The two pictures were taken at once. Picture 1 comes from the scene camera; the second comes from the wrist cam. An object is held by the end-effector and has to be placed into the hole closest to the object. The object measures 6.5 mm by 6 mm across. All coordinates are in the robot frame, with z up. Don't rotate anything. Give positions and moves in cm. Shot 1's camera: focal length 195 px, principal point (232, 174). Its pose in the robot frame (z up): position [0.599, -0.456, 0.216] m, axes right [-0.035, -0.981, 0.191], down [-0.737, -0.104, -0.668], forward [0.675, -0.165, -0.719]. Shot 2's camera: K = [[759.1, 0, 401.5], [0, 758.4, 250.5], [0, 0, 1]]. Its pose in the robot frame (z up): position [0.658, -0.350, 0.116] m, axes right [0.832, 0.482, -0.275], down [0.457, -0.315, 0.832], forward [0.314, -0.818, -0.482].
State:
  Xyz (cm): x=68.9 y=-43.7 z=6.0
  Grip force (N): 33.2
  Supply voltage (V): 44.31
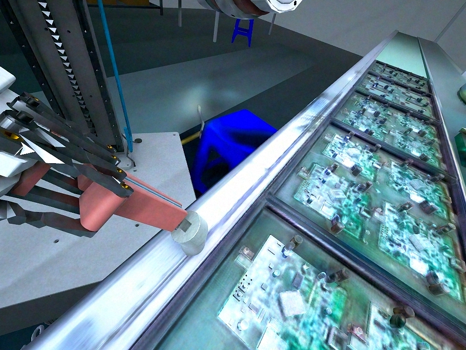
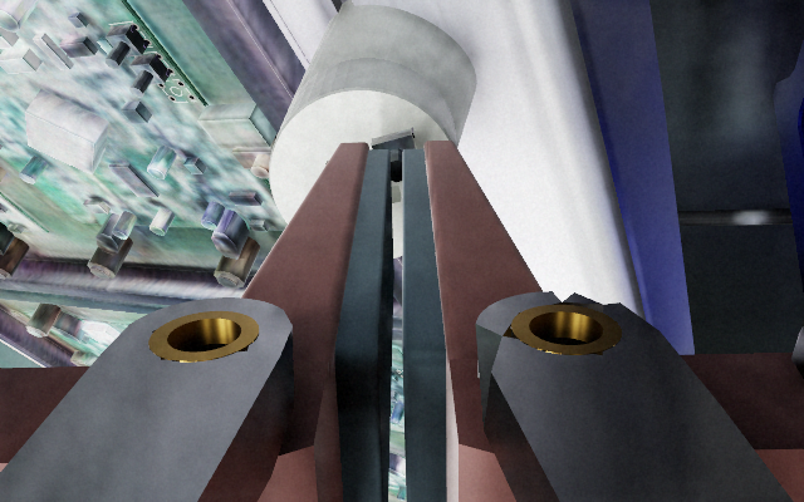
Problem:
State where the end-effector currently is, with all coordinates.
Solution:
x=68.9 y=-43.7 z=6.0

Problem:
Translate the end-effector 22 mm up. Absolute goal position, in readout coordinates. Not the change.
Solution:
x=68.9 y=-43.7 z=8.2
